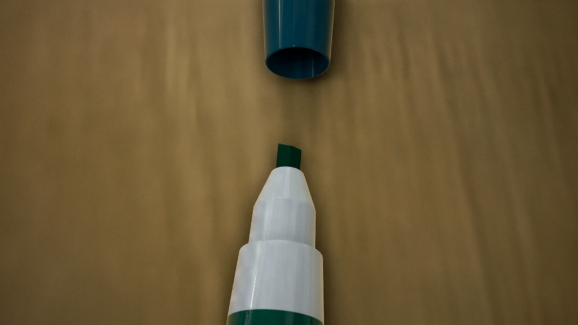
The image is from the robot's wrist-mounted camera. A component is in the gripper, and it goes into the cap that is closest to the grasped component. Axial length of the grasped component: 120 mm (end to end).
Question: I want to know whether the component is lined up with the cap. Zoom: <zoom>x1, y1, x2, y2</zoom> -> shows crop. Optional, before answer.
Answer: <zoom>160, 10, 470, 320</zoom>
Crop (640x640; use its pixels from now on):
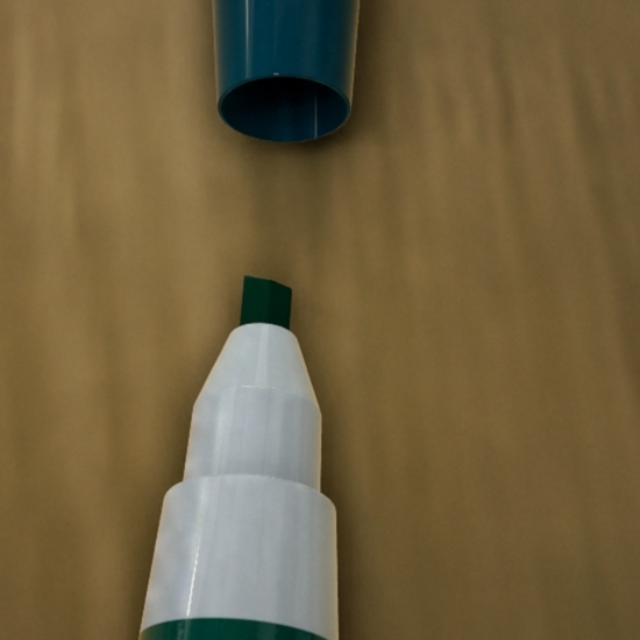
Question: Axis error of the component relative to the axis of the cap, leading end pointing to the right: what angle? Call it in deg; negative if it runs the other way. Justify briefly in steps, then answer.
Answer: Leading end at (263, 273)
30 mm back along its center line: (239, 566)
If it were straight, that would be at (256, 576)
The difference has a component of 17.4 px to the left
At about 11.11 px/mm, that's 17.4 / 11.11 = 1.6 mm
Its rear end leans asin(1.6 / 30) = 3° that way, so its leading end points to the right
Answer: 3
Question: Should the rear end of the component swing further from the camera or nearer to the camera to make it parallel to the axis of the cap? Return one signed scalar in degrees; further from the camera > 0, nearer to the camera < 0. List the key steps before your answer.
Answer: If it were straight, the component would be seen about 66° from end-on
It's seen about 60° from end-on
Its rear end leans 66 - 60 = 6° nearer to the camera, so its leading end points further from the camera
Answer: 6
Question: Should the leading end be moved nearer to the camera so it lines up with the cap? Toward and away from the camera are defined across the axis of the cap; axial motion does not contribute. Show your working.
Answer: Leading end at (263, 273), cap at (284, 110)
Gap along the axis ≈ 18.0 mm
Pushed straight in, it lands at (267, 114)
Its miss has a component of 4.6 px further from the camera
Scale that way ≈ 4.91 px/mm
Offset = 4.6 / 4.91 = 0.9 mm
Answer: Yes
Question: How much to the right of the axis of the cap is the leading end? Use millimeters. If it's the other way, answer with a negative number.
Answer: -1.8
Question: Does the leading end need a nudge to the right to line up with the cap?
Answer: Yes
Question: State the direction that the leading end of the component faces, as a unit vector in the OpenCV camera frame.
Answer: [0.07, -0.88, 0.47]
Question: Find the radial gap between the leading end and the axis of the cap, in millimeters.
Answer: 2.0
